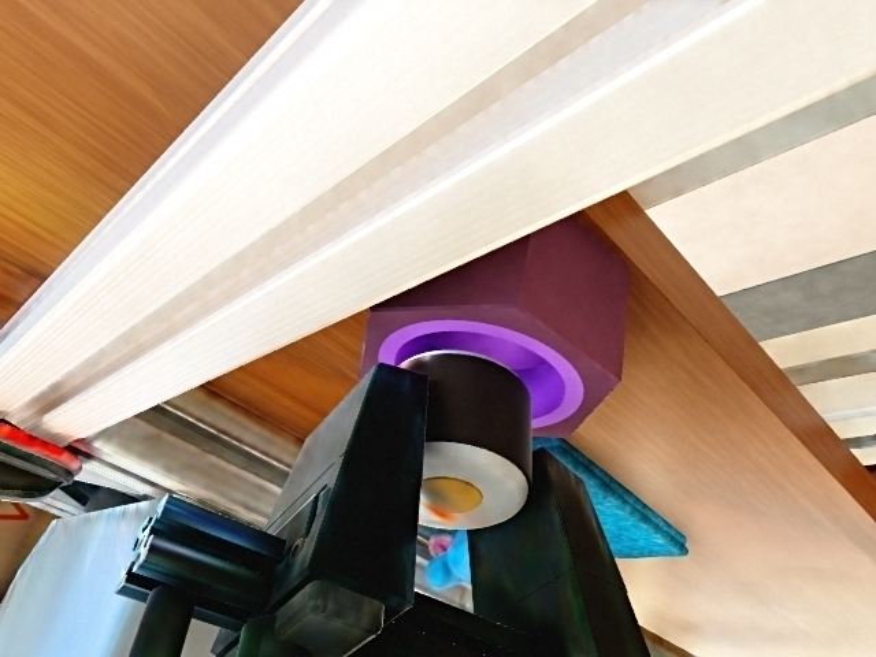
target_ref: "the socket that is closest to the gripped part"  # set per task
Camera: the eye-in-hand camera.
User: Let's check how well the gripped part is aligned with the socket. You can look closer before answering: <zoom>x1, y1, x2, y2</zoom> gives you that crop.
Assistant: <zoom>290, 270, 660, 640</zoom>
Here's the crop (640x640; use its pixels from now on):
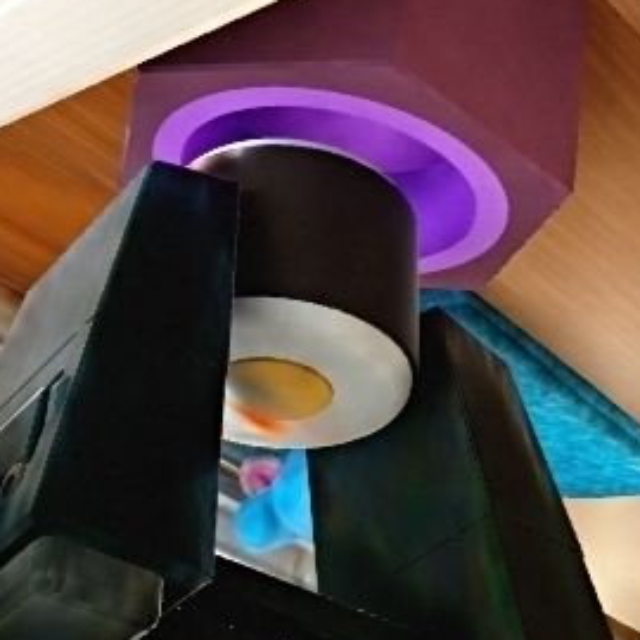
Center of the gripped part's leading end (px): (288, 213)
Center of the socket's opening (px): (325, 192)
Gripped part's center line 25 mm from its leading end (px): (270, 392)
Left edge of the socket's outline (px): (180, 158)
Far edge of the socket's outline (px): (309, 255)
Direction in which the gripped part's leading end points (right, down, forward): [0.10, -0.73, 0.68]
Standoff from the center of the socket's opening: 4.1 mm
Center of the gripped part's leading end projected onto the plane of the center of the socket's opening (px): (294, 185)
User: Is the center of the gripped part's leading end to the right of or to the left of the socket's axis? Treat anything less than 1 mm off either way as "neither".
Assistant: Left
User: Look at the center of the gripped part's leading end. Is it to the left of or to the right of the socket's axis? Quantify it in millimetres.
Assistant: Left, 4.0 mm
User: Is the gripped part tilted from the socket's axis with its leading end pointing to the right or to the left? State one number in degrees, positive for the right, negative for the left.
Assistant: -6
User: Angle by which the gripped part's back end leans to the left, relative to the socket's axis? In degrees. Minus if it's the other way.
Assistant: -6
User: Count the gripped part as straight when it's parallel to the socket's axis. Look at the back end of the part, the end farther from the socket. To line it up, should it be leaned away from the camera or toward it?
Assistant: Away
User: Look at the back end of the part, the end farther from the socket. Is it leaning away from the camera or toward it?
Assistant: Toward it
